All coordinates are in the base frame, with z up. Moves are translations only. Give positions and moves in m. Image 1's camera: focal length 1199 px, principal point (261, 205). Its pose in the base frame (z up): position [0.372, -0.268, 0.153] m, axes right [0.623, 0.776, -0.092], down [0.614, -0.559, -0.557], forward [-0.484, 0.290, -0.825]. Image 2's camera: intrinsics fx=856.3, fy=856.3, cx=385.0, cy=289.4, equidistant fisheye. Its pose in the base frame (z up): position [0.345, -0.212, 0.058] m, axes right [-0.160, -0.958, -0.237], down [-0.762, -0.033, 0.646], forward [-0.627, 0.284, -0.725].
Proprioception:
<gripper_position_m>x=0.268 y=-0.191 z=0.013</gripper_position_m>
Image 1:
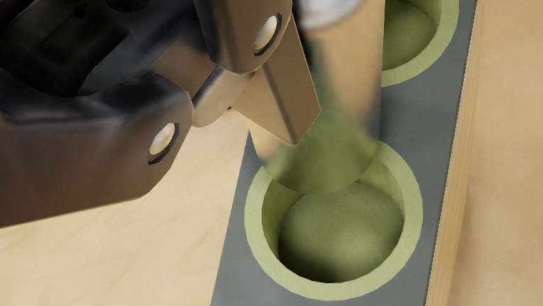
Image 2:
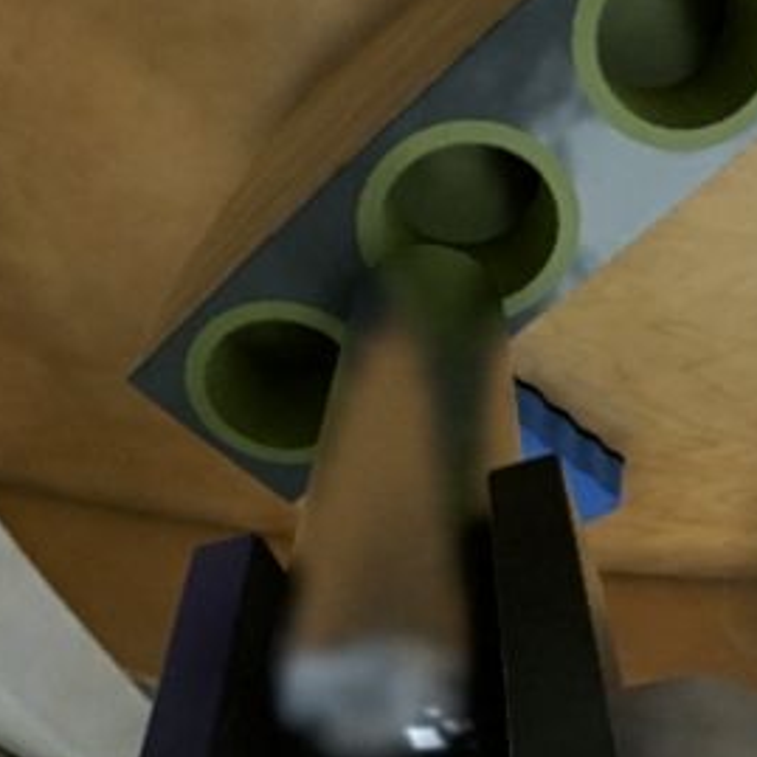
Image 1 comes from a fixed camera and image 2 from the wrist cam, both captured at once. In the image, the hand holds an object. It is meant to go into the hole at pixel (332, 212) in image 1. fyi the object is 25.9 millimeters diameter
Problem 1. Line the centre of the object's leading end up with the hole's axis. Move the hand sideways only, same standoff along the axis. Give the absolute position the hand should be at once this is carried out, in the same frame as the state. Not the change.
x=0.282 y=-0.199 z=0.009
